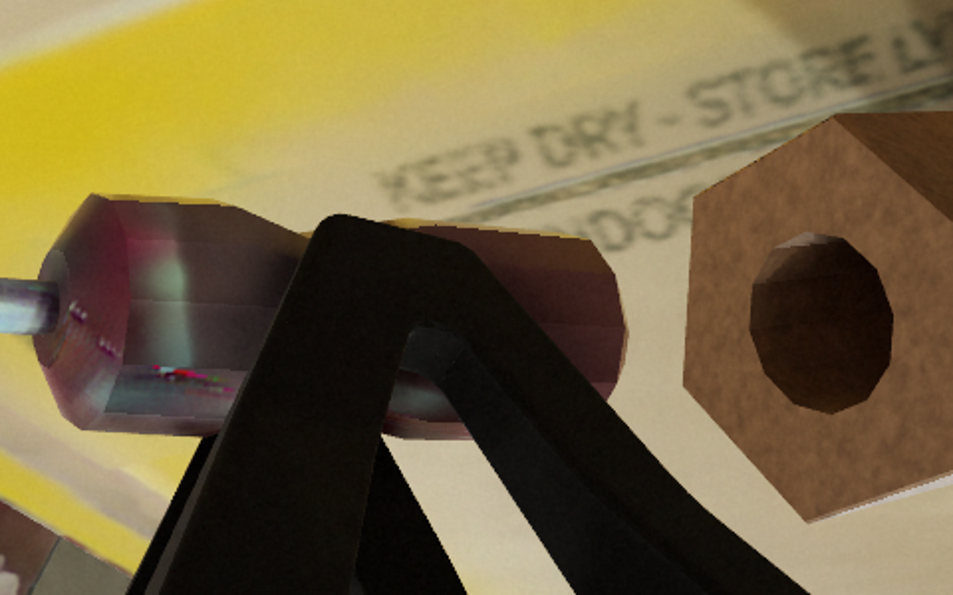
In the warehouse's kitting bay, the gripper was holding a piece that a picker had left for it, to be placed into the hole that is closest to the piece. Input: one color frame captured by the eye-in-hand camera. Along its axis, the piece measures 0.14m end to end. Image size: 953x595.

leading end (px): (592, 337)
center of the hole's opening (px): (818, 322)
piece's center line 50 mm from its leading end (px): (120, 311)
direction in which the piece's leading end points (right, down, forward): [0.82, 0.09, 0.56]
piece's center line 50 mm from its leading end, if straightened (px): (150, 400)
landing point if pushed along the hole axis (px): (826, 304)

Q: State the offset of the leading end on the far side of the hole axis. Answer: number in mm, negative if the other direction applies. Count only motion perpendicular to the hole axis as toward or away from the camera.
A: -1.7

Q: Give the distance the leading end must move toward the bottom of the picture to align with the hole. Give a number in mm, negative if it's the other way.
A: 2.0

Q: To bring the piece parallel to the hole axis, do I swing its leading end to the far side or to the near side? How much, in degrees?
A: far side, 6 deg

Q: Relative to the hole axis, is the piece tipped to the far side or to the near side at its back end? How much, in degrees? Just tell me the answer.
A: far side, 6 deg

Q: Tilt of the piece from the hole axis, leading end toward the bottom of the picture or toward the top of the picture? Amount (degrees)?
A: down, 9 deg

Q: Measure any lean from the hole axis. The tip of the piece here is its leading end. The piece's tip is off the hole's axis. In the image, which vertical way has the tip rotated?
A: Down
